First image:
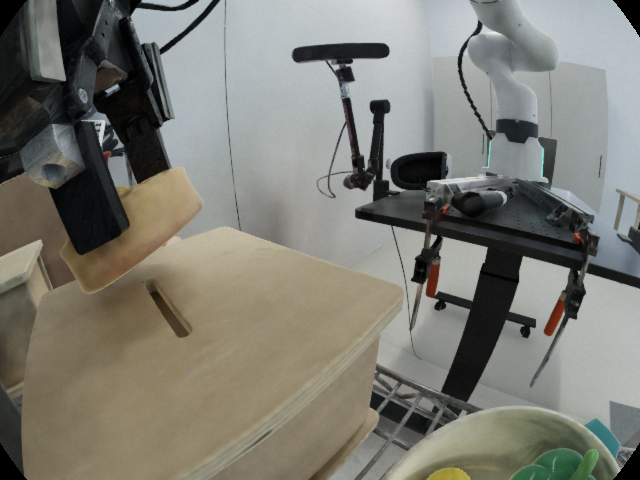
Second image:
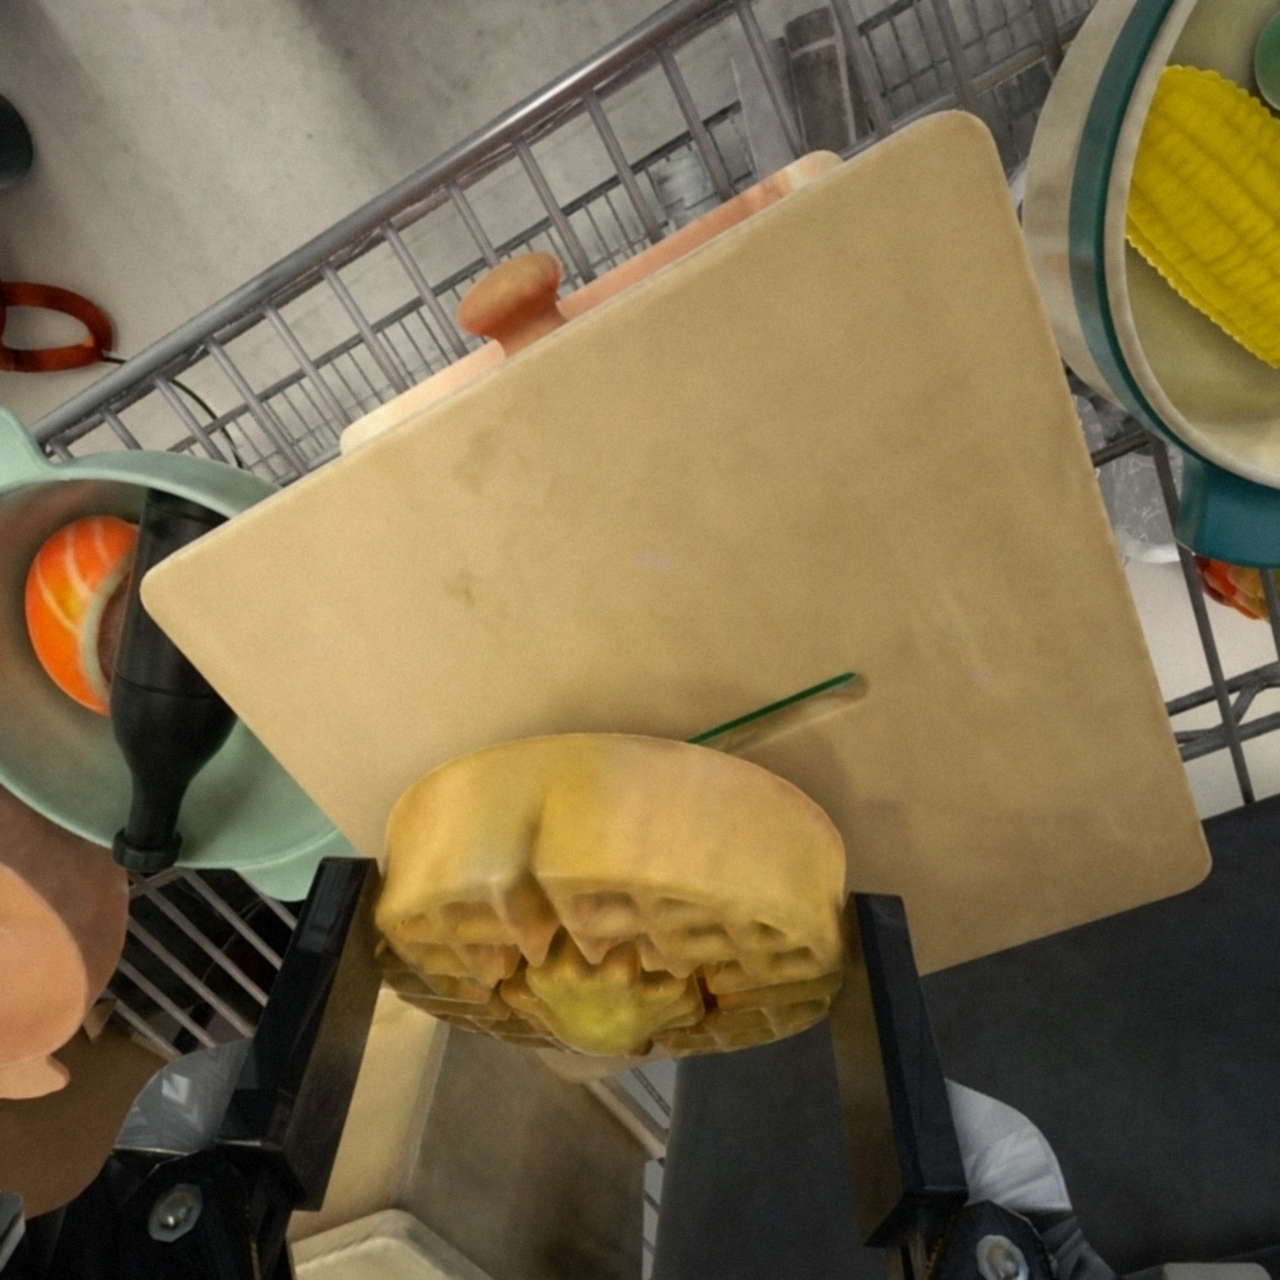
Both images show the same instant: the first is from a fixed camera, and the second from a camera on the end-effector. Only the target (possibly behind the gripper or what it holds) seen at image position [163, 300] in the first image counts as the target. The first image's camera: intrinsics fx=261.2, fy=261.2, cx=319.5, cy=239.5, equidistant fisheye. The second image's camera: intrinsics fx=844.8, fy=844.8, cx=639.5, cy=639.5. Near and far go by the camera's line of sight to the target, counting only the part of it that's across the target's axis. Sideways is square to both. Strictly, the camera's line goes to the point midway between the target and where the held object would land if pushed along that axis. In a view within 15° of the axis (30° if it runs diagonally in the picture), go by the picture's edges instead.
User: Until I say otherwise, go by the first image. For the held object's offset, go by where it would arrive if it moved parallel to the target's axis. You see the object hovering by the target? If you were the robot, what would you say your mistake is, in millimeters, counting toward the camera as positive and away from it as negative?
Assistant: -18.1 mm
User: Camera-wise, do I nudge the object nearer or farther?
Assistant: nearer
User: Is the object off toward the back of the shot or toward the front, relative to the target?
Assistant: Toward the back
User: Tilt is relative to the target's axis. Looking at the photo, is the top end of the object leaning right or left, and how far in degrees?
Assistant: Left, 18.6°
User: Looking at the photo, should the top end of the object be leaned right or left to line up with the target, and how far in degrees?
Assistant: Right, 18.6°
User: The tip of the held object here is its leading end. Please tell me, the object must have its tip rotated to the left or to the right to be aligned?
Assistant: To the left.
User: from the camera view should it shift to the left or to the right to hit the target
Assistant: to the right
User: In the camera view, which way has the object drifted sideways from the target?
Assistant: To the left
